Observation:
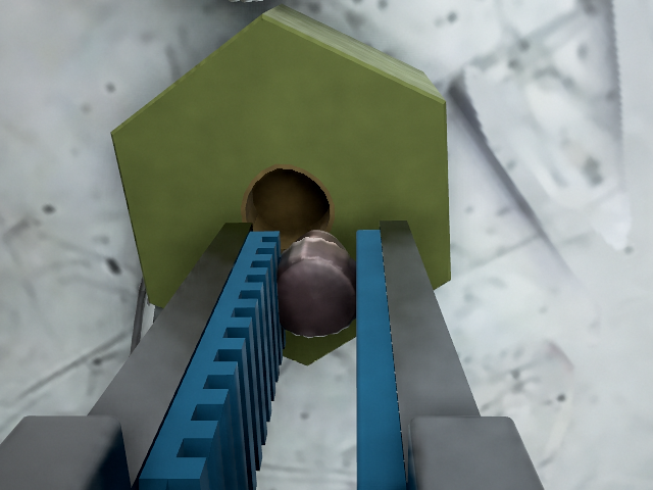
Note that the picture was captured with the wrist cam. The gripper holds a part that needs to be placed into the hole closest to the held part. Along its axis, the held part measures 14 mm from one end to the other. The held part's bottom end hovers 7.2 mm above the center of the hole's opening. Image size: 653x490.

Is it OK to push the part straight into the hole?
No. Shift the part 5.6 mm left and 3.0 mm toward the camera. Then push it straight in.

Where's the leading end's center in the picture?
(318, 253)

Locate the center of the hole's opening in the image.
(287, 210)

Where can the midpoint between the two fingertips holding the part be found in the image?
(317, 283)

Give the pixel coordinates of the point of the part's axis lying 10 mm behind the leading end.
(315, 284)

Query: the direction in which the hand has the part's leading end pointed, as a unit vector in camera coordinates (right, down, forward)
[0.03, -0.39, 0.92]

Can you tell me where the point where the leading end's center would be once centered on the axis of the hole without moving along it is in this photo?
(282, 227)

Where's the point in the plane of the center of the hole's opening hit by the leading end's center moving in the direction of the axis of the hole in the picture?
(320, 234)

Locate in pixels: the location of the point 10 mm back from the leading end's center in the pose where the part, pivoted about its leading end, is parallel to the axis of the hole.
(316, 284)
